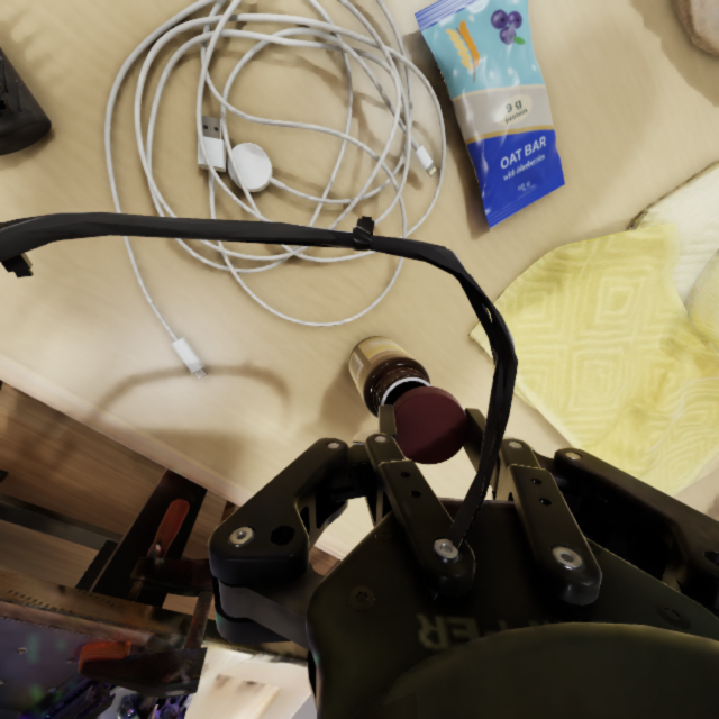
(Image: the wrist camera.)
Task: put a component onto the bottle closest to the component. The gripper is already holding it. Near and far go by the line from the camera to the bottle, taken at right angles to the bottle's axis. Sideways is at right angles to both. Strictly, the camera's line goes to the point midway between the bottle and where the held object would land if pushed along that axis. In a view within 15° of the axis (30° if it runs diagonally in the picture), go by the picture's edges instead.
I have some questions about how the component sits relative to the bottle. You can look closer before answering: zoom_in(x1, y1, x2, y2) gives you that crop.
zoom_in(350, 350, 510, 510)
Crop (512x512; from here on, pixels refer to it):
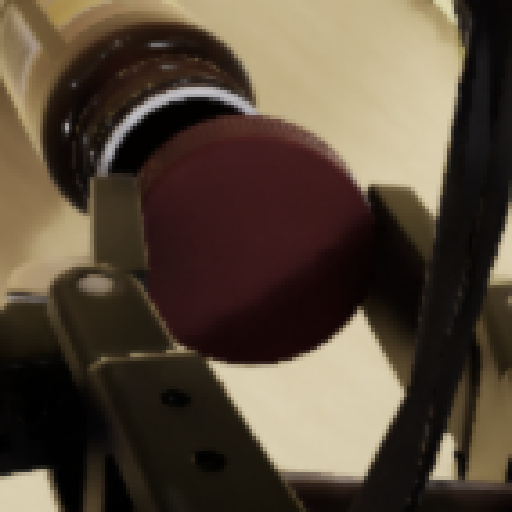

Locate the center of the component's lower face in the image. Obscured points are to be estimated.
(242,228)

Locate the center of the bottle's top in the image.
(188,175)

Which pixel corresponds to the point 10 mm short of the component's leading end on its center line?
(251,254)

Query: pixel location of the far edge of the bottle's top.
(237,237)

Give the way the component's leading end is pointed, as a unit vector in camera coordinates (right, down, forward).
[0.05, -0.23, 0.97]

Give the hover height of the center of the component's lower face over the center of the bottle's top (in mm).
17.4

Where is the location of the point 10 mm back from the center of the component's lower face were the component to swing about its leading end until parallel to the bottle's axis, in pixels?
(266,258)

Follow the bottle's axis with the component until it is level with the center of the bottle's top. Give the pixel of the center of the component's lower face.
(205,182)

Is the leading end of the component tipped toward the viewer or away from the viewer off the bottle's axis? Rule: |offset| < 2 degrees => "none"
Away

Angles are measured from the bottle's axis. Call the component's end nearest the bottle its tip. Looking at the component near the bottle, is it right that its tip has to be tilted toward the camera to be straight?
Yes

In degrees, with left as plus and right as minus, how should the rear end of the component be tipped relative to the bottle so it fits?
-8°

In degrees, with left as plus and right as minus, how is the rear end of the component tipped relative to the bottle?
+8°

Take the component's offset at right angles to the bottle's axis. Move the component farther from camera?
No

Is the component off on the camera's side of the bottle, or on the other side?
the other side
